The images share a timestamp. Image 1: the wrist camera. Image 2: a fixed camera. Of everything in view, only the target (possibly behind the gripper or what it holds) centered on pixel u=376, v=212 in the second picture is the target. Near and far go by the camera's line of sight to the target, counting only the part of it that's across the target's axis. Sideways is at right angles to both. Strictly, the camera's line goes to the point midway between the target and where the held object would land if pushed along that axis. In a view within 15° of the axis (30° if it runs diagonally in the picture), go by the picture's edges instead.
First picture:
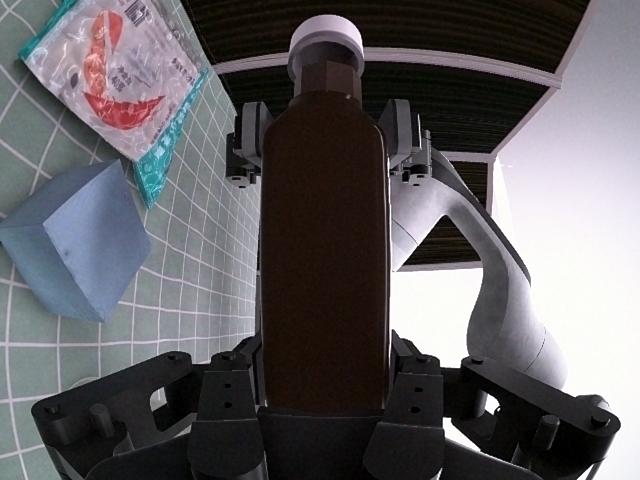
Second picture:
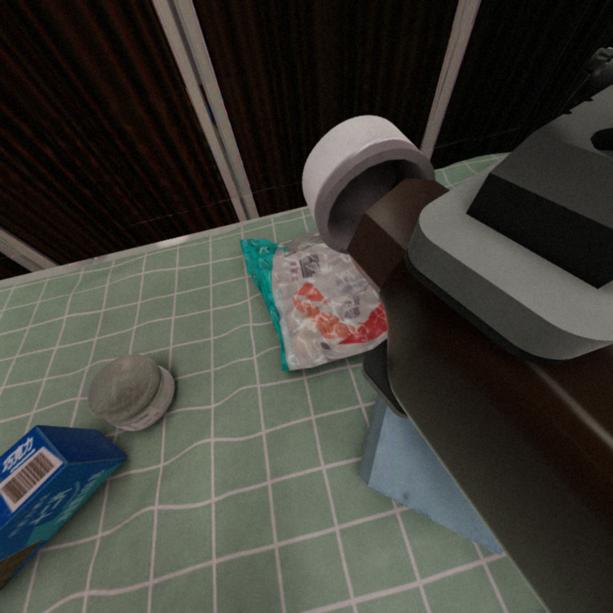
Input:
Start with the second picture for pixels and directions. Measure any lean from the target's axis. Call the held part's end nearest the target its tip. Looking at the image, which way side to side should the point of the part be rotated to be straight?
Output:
Right
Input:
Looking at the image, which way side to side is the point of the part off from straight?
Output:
Left
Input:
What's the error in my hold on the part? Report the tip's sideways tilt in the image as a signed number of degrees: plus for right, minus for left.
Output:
-11°
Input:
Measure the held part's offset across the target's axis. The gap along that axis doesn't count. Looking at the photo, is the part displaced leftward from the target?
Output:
No
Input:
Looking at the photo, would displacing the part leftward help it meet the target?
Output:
Yes
